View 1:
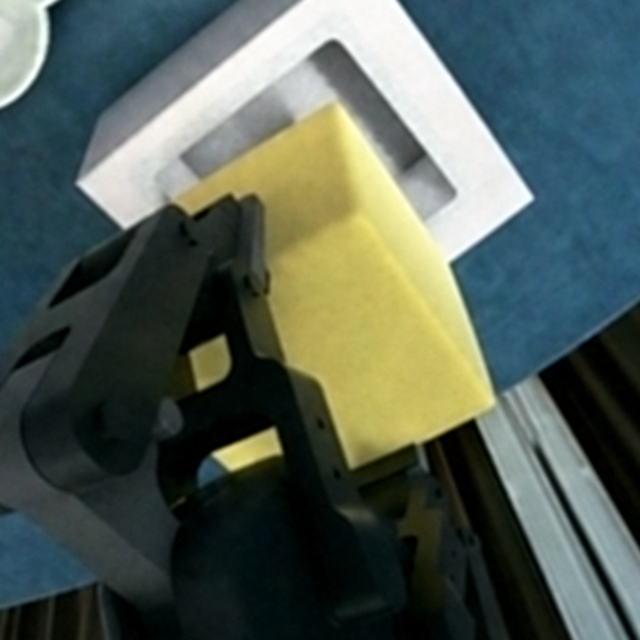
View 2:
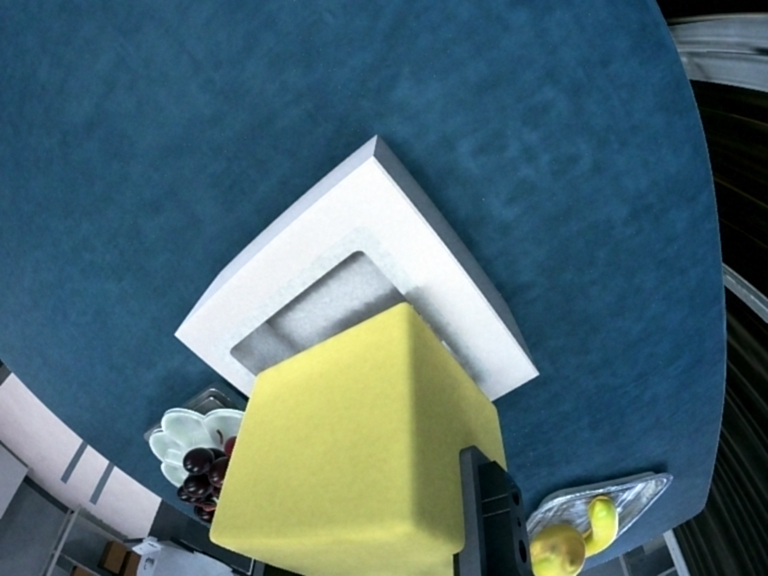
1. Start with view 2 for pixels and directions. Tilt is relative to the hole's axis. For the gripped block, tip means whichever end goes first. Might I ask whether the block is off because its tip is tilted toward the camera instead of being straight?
Yes
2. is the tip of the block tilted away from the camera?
no
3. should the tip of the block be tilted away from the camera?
yes
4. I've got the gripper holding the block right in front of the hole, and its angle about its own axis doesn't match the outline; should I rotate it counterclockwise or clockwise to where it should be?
Rotate it 4° counterclockwise.
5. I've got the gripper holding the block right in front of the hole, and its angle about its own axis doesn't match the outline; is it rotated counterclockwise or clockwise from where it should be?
It's rotated 4° clockwise from where it should be.
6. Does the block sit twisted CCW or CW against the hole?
It sits twisted 4° CW.
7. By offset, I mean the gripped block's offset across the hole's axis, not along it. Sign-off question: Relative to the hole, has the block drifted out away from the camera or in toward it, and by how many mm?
Out away from the camera, 3.4 mm
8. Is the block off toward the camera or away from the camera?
away from the camera
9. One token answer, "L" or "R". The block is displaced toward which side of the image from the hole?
R
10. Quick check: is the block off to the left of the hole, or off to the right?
It's off to the right.
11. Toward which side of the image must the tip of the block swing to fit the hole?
Left
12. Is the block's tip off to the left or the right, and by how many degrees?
The right, 2°
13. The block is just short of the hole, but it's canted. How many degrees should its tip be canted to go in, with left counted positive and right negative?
+2°
